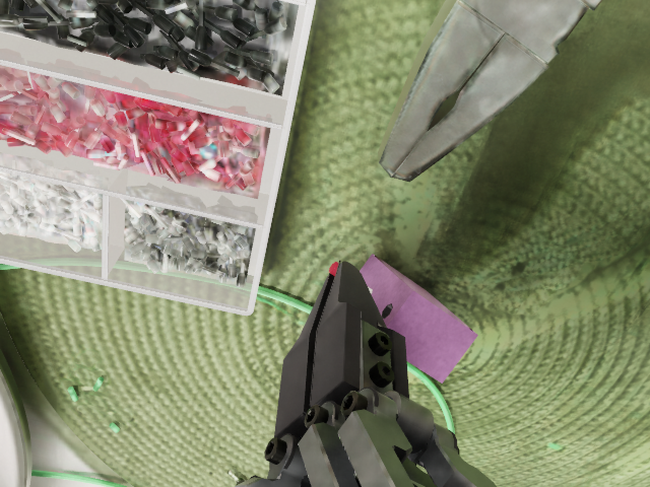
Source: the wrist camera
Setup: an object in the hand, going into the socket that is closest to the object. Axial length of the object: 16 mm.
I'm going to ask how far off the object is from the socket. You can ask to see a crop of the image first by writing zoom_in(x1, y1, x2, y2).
zoom_in(320, 230, 430, 340)
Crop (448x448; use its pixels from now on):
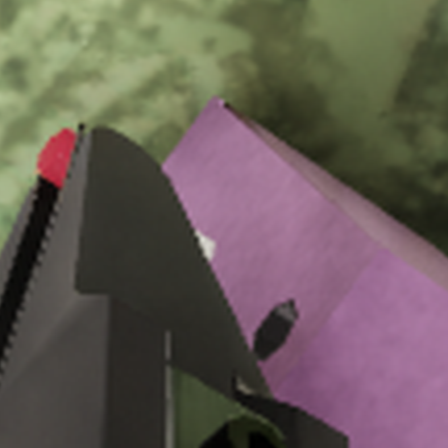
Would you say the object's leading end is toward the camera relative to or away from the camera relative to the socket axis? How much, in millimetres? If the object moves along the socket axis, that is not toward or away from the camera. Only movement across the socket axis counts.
Away, 4.2 mm
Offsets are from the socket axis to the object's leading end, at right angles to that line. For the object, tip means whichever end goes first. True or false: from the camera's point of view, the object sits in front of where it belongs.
False
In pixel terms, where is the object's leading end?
[205, 257]
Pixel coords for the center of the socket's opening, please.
[274, 330]
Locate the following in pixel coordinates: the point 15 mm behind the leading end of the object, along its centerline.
[54, 154]
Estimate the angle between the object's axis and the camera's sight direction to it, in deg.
67°
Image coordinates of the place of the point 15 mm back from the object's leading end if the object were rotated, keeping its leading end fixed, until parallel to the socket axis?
[53, 156]
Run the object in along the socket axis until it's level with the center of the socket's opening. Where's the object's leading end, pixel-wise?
[267, 298]
